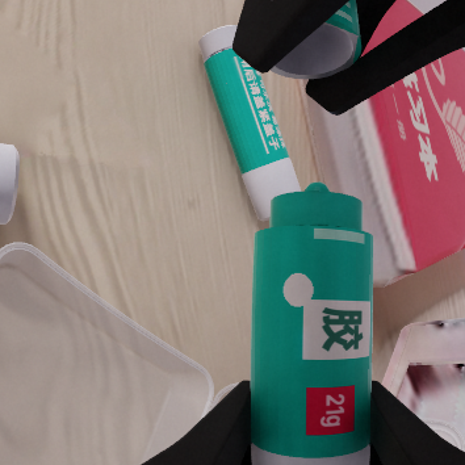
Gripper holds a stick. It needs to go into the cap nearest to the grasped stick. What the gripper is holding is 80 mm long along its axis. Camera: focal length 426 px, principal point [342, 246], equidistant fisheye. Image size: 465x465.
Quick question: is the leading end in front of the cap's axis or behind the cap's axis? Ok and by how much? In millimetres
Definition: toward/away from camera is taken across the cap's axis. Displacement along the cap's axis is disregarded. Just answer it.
behind, 2 mm

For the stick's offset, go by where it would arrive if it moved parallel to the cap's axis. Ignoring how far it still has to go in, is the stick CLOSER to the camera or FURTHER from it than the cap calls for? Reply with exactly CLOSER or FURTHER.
FURTHER

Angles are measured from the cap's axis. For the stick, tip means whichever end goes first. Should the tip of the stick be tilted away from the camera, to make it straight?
Yes

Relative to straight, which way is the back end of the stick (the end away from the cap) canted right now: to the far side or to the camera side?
Far side

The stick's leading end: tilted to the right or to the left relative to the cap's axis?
right

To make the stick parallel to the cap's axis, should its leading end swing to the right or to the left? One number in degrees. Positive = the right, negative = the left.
-5
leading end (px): [317, 182]
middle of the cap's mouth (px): [309, 51]
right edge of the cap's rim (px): [353, 49]
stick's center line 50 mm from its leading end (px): [313, 416]
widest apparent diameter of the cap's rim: 87 px
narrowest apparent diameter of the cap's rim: 51 px
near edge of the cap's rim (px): [308, 23]
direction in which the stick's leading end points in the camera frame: [0.01, -0.99, 0.15]
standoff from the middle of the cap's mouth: 34 mm
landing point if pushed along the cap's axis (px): [310, 56]
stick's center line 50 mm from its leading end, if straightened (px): [334, 418]
